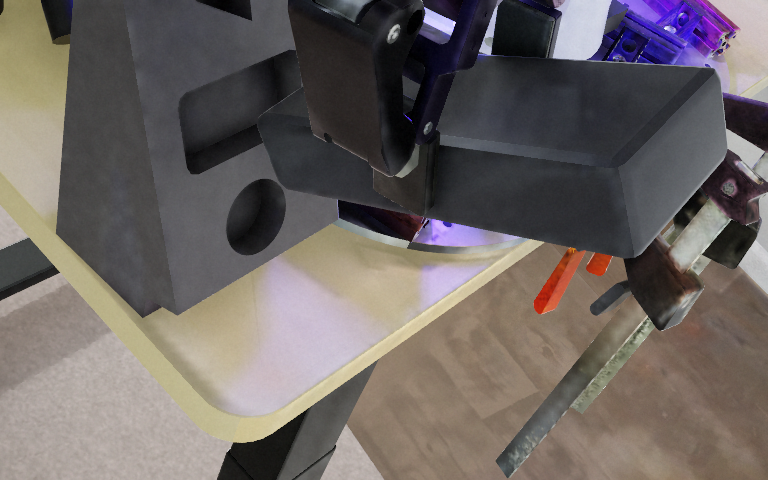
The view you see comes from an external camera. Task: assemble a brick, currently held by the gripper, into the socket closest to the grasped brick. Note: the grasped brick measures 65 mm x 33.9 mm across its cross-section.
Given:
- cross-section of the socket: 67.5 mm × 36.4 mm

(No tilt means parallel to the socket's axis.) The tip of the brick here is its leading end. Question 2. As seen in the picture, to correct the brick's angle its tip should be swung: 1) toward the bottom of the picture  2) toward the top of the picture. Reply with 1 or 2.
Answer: 2
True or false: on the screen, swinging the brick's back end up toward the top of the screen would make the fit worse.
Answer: True
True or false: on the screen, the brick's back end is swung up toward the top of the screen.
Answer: True
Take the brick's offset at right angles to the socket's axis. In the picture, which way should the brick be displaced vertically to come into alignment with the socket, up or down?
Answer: Down
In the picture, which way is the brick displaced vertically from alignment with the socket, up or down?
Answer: Up
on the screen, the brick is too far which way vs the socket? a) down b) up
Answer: b
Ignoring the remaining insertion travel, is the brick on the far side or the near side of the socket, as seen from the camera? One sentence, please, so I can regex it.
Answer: It is on the far side.
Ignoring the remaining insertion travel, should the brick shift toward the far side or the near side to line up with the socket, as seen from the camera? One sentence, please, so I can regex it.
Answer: It should shift toward the near side.
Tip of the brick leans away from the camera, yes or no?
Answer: Yes
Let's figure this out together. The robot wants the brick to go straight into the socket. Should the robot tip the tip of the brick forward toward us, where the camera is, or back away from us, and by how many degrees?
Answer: Forward toward us, 7 degrees.
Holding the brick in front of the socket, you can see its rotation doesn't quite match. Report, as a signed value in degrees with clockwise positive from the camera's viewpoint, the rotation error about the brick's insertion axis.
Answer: -9 degrees
